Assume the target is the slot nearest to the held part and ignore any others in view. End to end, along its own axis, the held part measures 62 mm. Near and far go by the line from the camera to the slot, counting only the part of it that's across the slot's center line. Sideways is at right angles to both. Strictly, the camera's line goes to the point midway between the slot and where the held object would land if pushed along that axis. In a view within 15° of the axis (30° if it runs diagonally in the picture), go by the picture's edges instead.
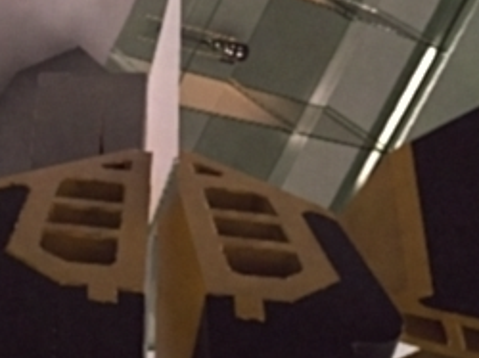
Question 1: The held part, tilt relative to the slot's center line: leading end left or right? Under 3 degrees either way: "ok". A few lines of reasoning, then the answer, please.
Leading end at (147, 163)
50 mm back along its center line: (172, 76)
If it were straight, that would be at (115, 63)
The difference has a component of 48.8 px right
At about 5.48 px/mm, that's 48.8 / 5.48 = 8.9 mm
Its rear end leans asin(8.9 / 50) = 10° that way, so its leading end points left
Answer: left

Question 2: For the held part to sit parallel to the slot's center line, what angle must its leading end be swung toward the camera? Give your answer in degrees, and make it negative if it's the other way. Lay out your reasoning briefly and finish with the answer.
Leading end at (147, 163)
50 mm back along its center line: (172, 76)
If it were straight, that would be at (115, 63)
The difference has a component of 29.8 px toward the camera
At about 4.88 px/mm, that's 29.8 / 4.88 = 6.1 mm
Its rear end leans asin(6.1 / 50) = 7° that way, so its leading end points away from the camera
Answer: 7

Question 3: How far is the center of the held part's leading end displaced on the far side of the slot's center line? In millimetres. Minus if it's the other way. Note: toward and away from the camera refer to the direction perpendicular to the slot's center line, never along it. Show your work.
Leading end at (147, 163), slot at (102, 180)
Gap along the axis ≈ 30.4 mm
Pushed straight in, it lands at (160, 206)
Its miss has a component of 45.6 px toward the camera
Scale that way ≈ 3.67 px/mm
Offset = 45.6 / 3.67 = 12.4 mm
Answer: -12.4
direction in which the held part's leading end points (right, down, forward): [-0.08, 0.45, 0.89]
